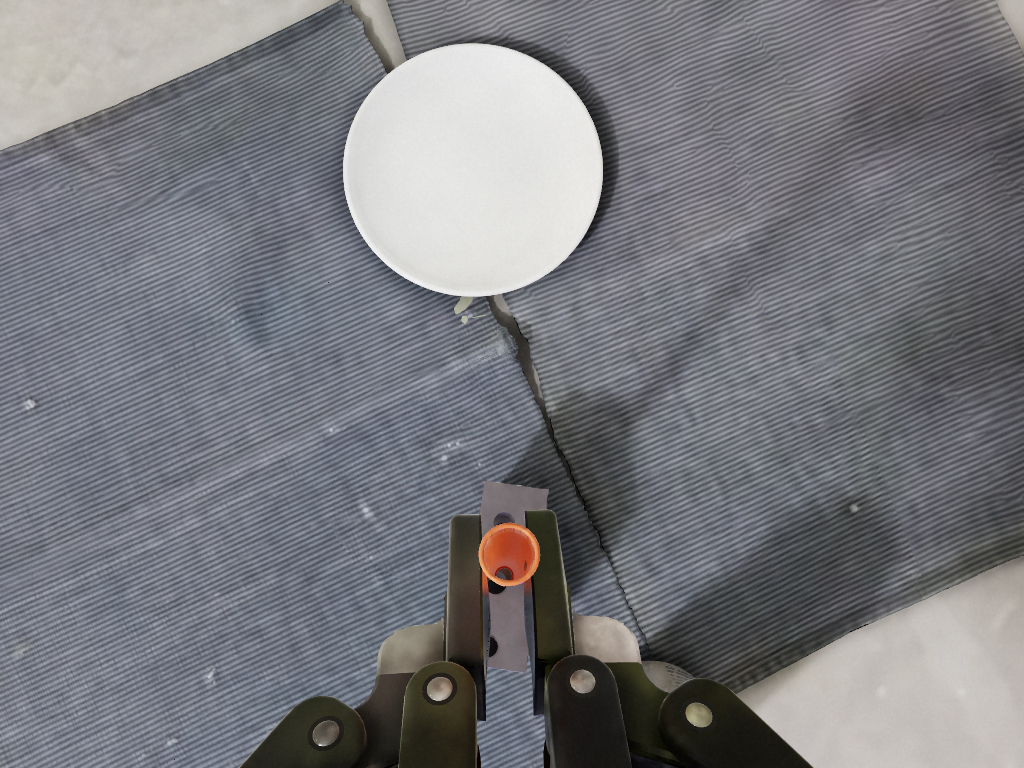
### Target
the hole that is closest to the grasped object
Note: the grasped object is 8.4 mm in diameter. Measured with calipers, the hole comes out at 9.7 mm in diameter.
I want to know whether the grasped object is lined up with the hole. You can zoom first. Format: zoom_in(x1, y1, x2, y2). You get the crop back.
zoom_in(440, 540, 540, 640)
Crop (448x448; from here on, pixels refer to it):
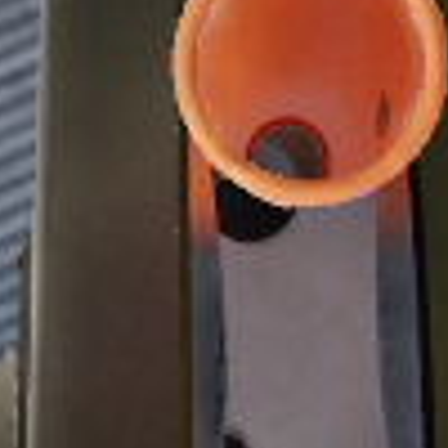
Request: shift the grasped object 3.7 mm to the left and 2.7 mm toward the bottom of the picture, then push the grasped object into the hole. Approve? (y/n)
No. Swing the grasped object's rear end 6° toward the top of the picture, pivoting on its leading end. Then make that move, and push it straight in.
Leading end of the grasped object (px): (287, 162)
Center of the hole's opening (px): (249, 190)
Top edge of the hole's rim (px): (249, 139)
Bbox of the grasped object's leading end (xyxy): [244, 118, 330, 206]
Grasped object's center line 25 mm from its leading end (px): (288, 158)
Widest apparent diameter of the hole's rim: 104 px
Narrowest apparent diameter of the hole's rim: 100 px
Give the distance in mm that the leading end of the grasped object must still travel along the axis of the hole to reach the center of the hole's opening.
Hard to tell from nearly end-on: probably 0 to 27 mm. A look from the side would help.
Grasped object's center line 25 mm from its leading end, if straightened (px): (290, 128)
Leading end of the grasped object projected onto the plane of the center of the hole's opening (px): (287, 162)
